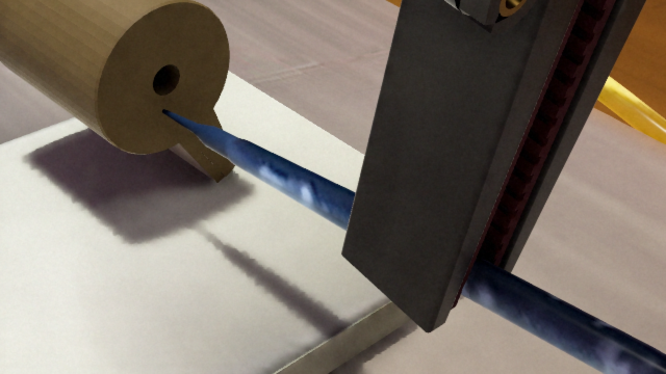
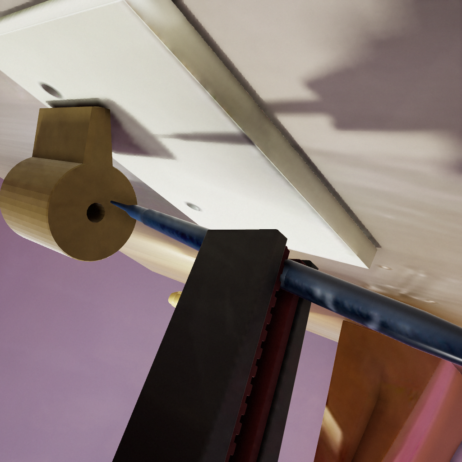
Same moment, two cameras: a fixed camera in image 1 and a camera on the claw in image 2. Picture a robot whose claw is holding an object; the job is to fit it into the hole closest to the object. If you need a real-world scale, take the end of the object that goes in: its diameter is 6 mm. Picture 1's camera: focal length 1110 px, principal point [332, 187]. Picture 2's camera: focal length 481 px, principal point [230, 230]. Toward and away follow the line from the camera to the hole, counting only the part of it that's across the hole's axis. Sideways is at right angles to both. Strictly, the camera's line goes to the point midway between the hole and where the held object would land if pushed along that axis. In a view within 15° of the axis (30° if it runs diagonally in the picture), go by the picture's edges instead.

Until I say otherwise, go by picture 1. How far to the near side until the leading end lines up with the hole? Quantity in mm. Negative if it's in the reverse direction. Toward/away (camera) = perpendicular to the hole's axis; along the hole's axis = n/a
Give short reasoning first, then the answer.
Picture 1: leading end at [163, 111], hole at [166, 80]
Picture 2: leading end at [111, 201], hole at [95, 212]
Let g be the gap along the axis, d the offset away from picture 1's camera, and s the offset downward in picture 1
s ≈ 6.2 mm
In picture 1 it looks 3.2 mm out along the axis: 0.72 g + 0.7 d - 0.01 s = 3.2
In picture 2 it looks 4.4 mm out along the axis: 0.51 g - 0.43 d + 0.75 s = 4.4
Solving: g = 1.8 mm, d = 2.8 mm
Final answer: 2.8
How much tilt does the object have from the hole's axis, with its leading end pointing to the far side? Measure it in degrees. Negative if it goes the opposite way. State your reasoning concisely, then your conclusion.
Leading end at [163, 111]
50 mm back along its center line: [317, 193]
If it were straight, that would be at [316, 212]
The difference has a component of 9.1 px to the near side
At about 2.83 px/mm, that's 9.1 / 2.83 = 3.2 mm
Its back end leans asin(3.2 / 50) = 4° that way, so its leading end points to the far side
Final answer: 4
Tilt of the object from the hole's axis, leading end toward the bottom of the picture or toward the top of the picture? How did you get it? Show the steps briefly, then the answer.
Leading end at [163, 111]
50 mm back along its center line: [317, 193]
If it were straight, that would be at [316, 212]
The difference has a component of 17.2 px toward the top of the picture
At about 5.01 px/mm, that's 17.2 / 5.01 = 3.4 mm
Its back end leans asin(3.4 / 50) = 4° that way, so its leading end points toward the bottom of the picture
Final answer: Down
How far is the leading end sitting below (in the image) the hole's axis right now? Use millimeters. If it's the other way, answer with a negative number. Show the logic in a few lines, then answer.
Leading end at [163, 111], hole at [166, 80]
Gap along the axis ≈ 1.9 mm
Pushed straight in, it lands at [158, 107]
Its miss has a component of 27.3 px toward the bottom of the picture
Scale that way ≈ 4.42 px/mm
Offset = 27.3 / 4.42 = 6.2 mm
Final answer: 6.2
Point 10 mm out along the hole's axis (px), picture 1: [194, 97]
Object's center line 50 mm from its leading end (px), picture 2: [190, 234]
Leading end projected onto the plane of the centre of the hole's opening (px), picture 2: [108, 201]
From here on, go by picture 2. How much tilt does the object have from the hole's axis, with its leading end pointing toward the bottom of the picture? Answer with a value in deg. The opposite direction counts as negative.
-5
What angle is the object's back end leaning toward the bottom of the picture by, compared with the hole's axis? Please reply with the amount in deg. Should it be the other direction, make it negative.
5
